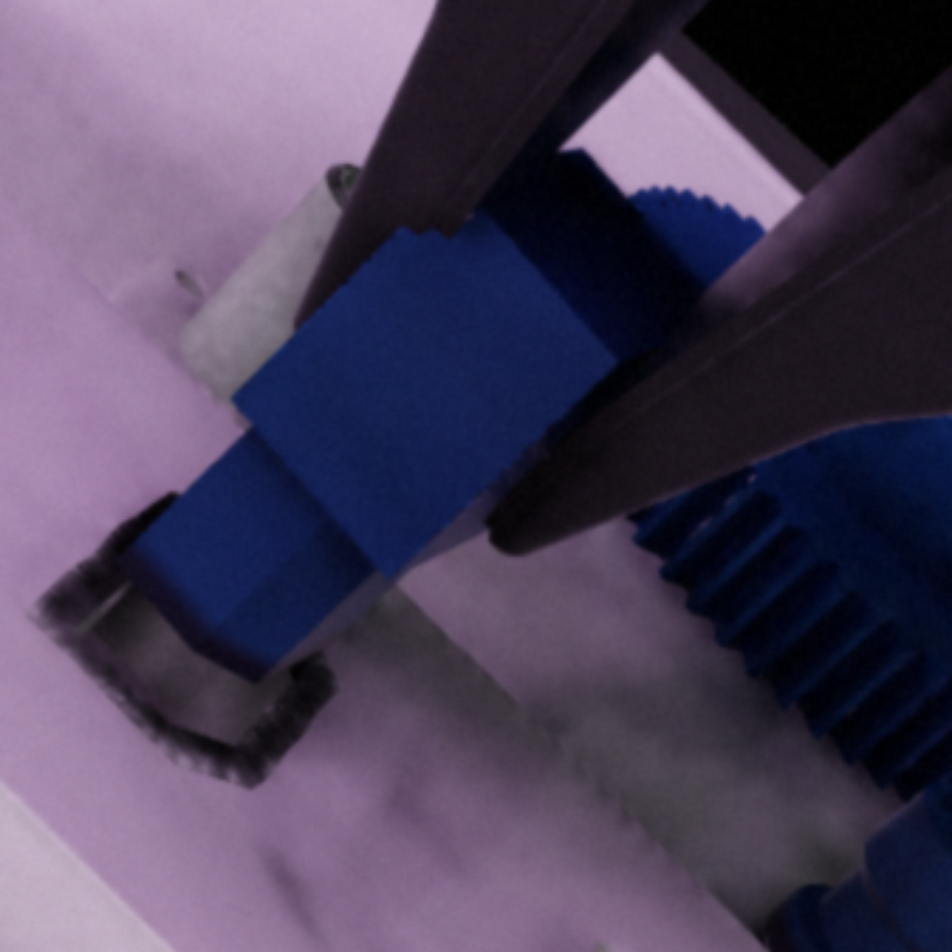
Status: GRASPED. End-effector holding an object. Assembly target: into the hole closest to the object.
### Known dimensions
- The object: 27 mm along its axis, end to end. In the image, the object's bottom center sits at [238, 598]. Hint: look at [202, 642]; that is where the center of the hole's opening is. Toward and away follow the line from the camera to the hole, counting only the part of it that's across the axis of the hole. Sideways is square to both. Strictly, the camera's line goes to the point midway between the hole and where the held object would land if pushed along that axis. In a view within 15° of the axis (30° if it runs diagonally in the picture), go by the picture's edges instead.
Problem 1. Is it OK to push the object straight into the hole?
Yes. It's lined up and straight, so push it straight in.

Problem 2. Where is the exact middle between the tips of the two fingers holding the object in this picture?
[460, 371]

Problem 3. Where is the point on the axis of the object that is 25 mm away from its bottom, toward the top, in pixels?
[575, 272]

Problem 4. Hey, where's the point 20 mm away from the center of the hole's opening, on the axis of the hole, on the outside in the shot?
[456, 383]

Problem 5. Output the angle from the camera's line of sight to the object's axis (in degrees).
67°

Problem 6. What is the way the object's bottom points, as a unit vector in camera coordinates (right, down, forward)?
[-0.67, 0.62, 0.40]

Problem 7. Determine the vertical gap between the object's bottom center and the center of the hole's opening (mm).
3.0 mm

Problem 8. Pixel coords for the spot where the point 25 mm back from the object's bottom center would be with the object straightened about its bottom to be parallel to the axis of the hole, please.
[563, 266]

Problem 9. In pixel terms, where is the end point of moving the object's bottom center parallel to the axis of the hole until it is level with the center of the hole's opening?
[201, 635]
